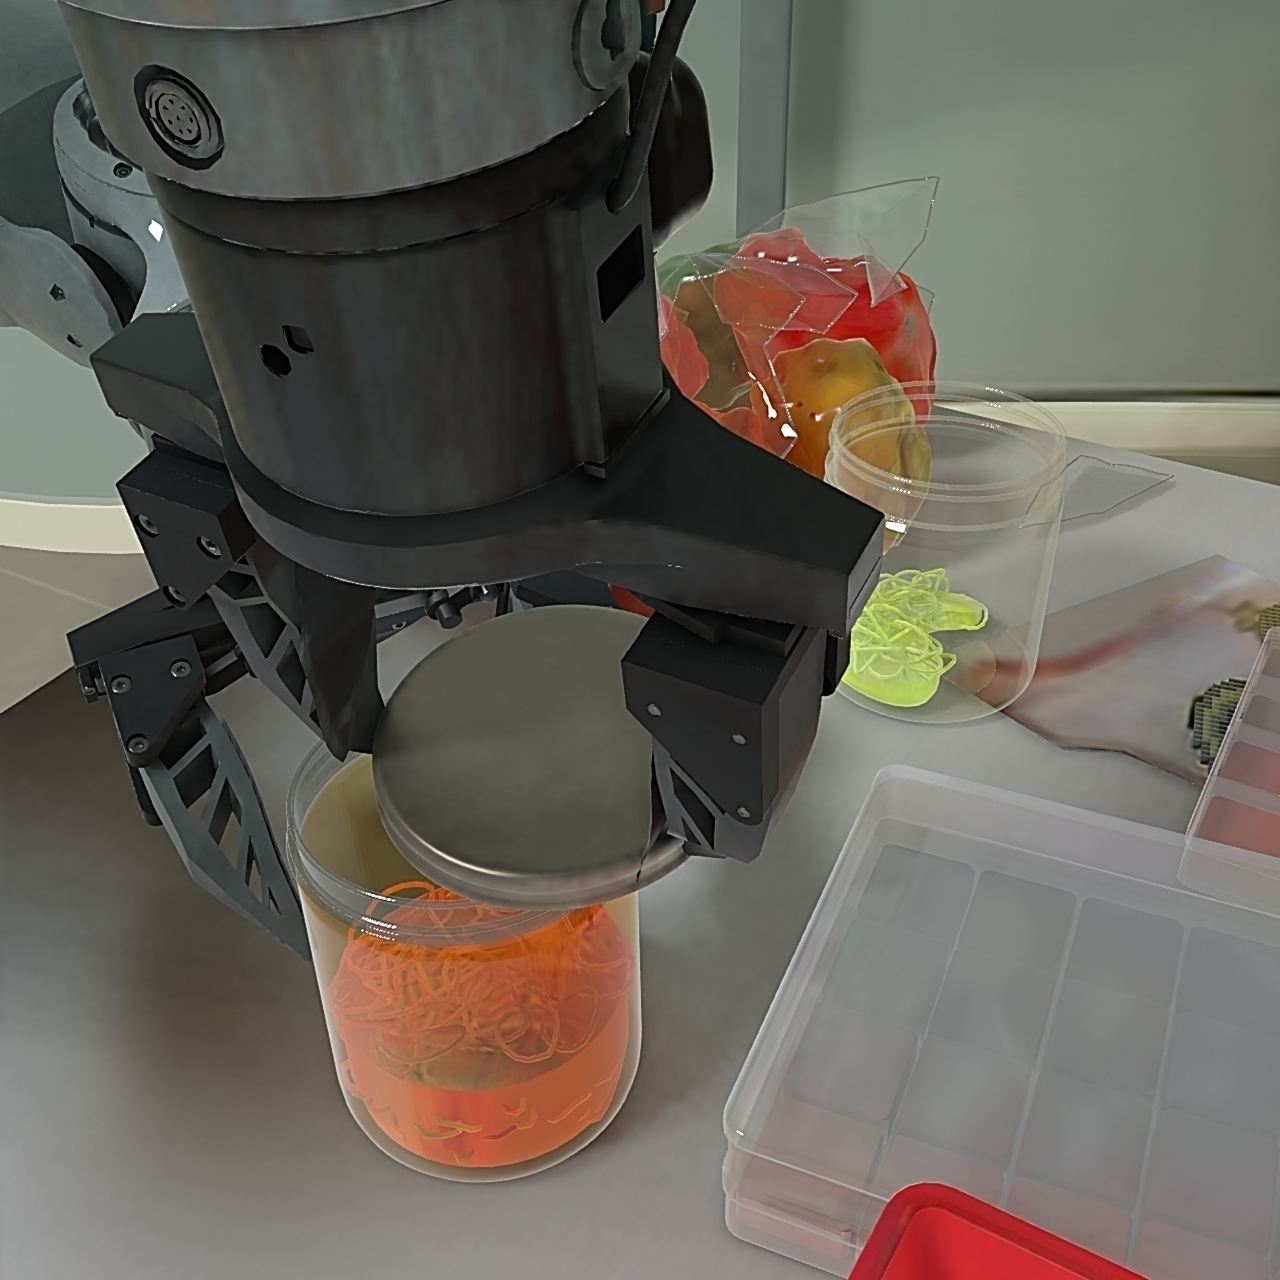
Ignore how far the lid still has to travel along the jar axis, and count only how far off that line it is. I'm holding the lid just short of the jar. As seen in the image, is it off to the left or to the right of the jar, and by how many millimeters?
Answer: To the right, 23.0 mm
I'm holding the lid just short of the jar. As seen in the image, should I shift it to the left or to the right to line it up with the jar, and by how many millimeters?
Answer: To the left, 23.0 mm
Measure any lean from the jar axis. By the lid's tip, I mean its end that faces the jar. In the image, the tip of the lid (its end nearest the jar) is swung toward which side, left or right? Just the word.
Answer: right
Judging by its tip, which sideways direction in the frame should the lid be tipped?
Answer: Left
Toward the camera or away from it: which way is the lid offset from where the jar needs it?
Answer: Toward
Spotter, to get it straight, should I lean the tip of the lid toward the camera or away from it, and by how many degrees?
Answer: Toward the camera, 10°
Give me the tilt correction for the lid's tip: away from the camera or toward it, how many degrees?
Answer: Toward the camera, 10°
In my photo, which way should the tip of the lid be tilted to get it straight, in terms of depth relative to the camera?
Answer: Toward the camera
